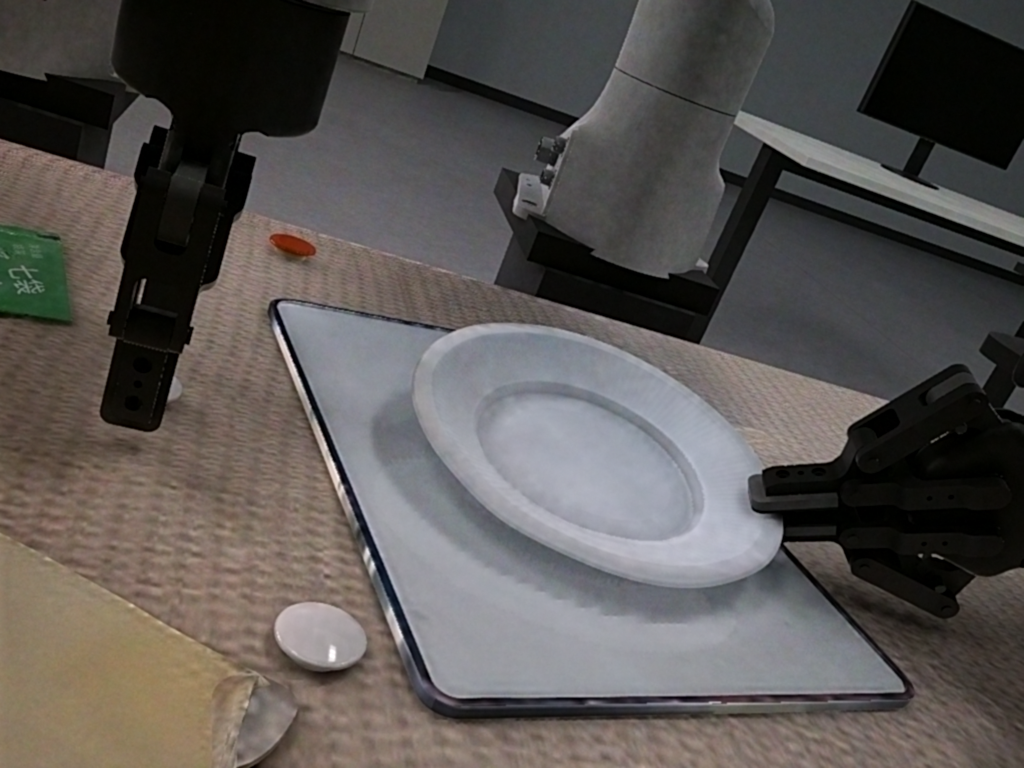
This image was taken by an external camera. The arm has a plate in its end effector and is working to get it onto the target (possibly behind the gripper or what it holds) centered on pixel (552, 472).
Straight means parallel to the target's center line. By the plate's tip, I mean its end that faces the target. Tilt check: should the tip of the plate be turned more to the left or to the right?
right

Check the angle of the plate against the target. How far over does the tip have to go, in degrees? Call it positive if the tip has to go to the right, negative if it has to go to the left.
+2°

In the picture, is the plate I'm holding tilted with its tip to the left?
Yes

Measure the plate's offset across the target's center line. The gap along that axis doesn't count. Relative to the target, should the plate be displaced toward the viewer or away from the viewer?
Away from the viewer

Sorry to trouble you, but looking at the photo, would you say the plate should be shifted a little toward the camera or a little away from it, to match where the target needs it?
away

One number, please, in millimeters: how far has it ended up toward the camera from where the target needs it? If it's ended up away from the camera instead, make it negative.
+6 mm

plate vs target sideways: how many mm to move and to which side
13 mm, left

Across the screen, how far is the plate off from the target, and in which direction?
13 mm to the right

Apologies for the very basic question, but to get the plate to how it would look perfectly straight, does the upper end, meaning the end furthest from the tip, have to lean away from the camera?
Yes

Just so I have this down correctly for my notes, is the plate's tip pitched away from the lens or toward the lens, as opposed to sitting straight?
Away
